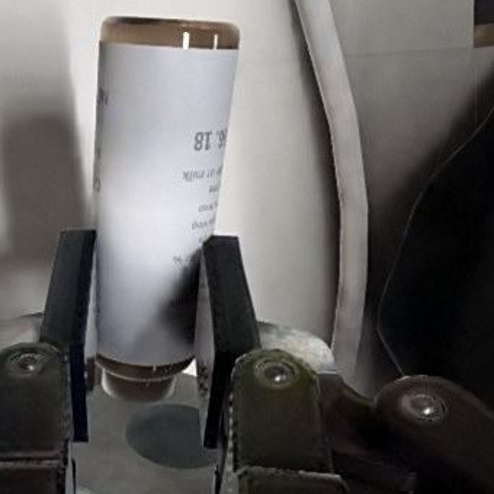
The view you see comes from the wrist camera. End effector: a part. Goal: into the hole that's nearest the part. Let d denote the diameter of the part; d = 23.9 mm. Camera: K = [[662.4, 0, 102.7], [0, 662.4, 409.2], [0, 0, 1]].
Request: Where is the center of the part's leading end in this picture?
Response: (138, 385)

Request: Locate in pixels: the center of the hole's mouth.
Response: (178, 434)

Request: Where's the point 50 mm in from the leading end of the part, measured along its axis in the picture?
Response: (159, 145)

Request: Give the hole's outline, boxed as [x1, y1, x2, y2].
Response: [124, 403, 232, 469]

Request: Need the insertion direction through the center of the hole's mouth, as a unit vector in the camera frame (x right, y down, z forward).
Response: [-0.06, 0.82, 0.57]

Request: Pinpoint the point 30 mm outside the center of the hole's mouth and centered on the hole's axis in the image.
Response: (195, 317)

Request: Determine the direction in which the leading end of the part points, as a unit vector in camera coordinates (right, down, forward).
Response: [-0.05, 0.86, 0.51]

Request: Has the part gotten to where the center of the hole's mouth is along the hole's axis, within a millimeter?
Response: no

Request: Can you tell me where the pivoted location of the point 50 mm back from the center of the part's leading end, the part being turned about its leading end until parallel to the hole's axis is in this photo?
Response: (162, 149)

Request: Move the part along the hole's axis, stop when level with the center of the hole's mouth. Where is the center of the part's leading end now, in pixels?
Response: (133, 427)

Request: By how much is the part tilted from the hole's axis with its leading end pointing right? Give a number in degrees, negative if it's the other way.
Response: 1

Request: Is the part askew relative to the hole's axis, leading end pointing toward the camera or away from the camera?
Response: toward

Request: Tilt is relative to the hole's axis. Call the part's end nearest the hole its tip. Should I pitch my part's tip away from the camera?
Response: Yes.

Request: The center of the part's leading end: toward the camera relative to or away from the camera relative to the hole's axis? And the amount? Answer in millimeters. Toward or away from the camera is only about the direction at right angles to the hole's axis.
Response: away, 0.3 mm
